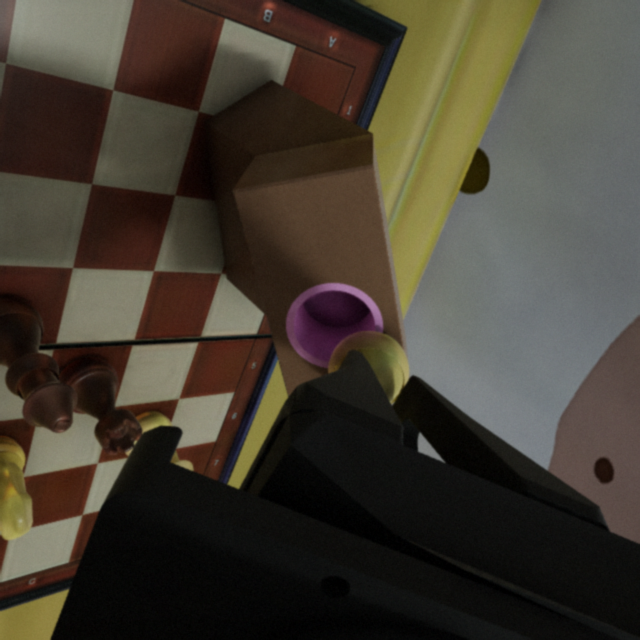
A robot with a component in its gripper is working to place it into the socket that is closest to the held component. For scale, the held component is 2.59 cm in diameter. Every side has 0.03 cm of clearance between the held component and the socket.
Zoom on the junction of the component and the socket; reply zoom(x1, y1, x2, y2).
zoom(240, 250, 480, 490)
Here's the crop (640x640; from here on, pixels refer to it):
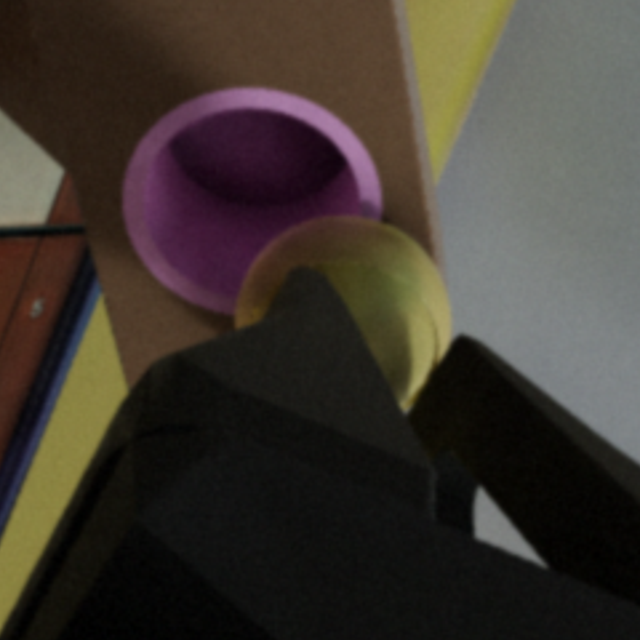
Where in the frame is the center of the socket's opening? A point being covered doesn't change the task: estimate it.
(251, 206)
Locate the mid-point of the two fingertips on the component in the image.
(363, 347)
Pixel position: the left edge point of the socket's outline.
(143, 200)
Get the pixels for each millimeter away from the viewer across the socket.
7.2
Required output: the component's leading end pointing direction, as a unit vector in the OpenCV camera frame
[0.09, -0.44, 0.89]
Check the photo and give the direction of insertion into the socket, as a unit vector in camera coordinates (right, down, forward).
[0.07, -0.46, 0.88]
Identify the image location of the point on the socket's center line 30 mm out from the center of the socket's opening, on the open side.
(237, 340)
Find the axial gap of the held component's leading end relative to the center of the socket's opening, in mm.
3
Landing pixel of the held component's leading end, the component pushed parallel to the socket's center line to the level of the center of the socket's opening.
(343, 288)
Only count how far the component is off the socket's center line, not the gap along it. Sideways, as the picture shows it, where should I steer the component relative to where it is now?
Further left
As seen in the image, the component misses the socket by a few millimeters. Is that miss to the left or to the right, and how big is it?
To the right, 12 mm
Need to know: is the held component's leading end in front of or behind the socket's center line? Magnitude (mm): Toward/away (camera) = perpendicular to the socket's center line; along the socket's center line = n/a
11 mm behind
